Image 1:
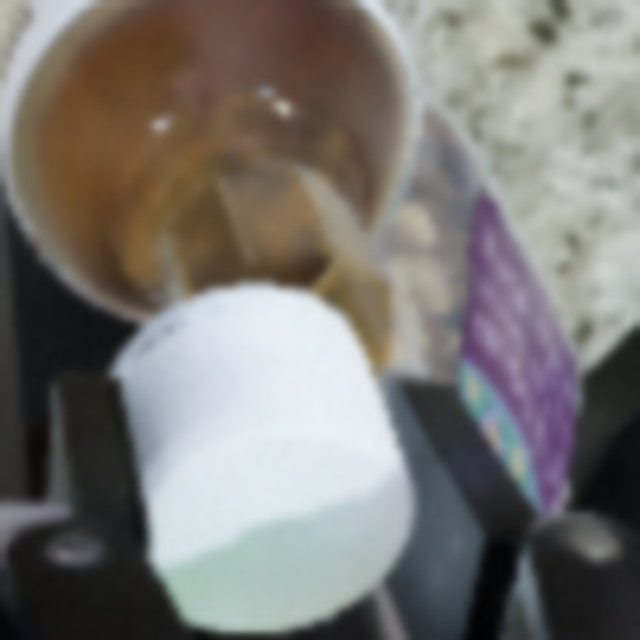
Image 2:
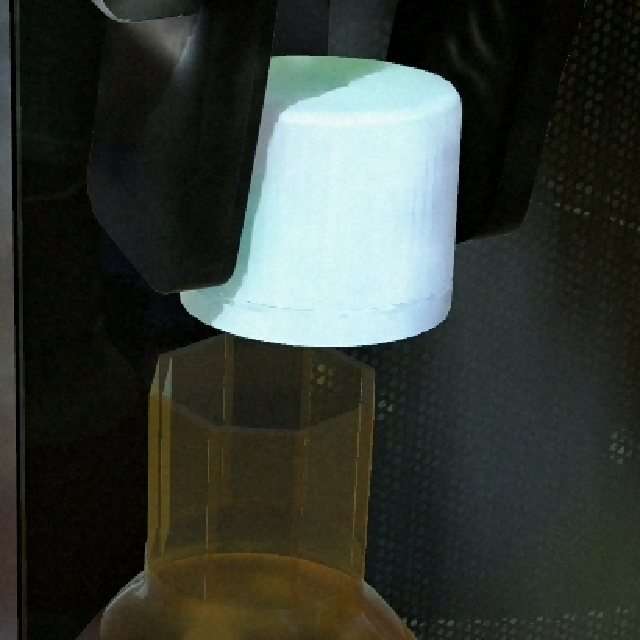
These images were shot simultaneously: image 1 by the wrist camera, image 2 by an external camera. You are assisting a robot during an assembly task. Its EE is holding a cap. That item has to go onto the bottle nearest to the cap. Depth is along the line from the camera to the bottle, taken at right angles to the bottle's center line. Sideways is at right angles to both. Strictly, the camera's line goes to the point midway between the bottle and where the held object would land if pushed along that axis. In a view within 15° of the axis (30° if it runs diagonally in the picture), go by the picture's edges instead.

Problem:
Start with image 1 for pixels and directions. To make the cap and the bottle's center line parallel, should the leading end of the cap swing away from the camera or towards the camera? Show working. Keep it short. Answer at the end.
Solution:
If it were straight, the cap would be seen about 36° from end-on
It's seen about 40° from end-on
Its tail end leans 40 - 36 = 4° away from the camera, so its leading end points towards the camera
So: away
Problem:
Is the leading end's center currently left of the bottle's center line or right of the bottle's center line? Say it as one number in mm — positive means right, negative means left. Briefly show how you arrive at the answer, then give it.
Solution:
Leading end at (236, 394), bottle at (294, 339)
Gap along the axis ≈ 7.1 mm
Pushed straight on, it lands at (226, 360)
Its miss has a component of 71.4 px left
Scale that way ≈ 8.44 px/mm
Offset = 71.4 / 8.44 = 8.5 mm
So: -8.5
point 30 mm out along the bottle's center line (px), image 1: (353, 497)
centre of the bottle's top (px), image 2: (262, 381)
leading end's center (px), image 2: (313, 299)
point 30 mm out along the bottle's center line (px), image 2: (272, 122)
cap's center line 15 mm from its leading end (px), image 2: (318, 168)
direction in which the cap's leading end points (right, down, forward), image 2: [0.00, 0.96, 0.30]
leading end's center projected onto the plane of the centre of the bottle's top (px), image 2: (311, 356)
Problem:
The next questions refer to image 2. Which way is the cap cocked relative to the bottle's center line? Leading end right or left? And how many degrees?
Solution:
0°
